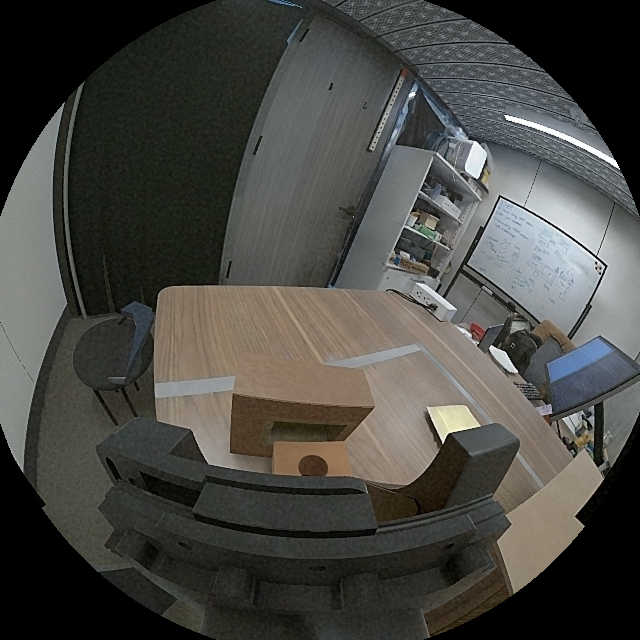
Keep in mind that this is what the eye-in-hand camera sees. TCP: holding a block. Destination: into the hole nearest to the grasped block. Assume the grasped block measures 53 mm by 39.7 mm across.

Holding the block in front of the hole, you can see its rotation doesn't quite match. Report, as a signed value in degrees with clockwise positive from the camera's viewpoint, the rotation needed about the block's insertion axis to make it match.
+7 degrees
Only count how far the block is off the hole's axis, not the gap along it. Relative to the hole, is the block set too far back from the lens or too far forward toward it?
Too far back from the lens, 11 mm.
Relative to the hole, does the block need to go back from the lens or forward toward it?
Forward toward the lens, 11 mm.
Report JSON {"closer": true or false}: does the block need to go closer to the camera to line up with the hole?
{"closer": true}
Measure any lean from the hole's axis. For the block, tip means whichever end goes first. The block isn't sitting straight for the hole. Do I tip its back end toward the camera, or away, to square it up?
Away
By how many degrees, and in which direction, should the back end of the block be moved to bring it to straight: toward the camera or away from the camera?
6°, away from the camera
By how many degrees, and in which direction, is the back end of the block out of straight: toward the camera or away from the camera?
6°, toward the camera
